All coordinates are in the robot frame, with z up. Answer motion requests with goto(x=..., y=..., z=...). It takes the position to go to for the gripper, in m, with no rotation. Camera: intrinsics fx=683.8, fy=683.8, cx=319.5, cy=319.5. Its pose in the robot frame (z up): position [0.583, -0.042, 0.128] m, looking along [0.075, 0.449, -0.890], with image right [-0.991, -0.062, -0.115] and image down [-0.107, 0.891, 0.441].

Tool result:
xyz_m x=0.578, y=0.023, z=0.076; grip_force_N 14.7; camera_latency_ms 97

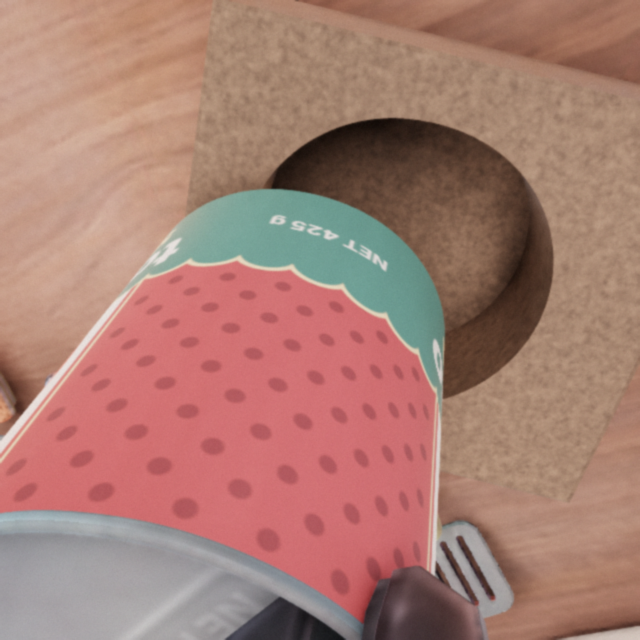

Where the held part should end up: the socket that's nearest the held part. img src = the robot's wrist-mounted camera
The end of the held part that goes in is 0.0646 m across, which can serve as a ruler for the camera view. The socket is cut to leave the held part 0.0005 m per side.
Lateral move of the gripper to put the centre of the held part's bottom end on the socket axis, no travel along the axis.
goto(x=0.558, y=0.011, z=0.076)
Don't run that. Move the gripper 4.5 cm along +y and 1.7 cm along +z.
goto(x=0.578, y=0.068, z=0.093)
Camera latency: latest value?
97 ms
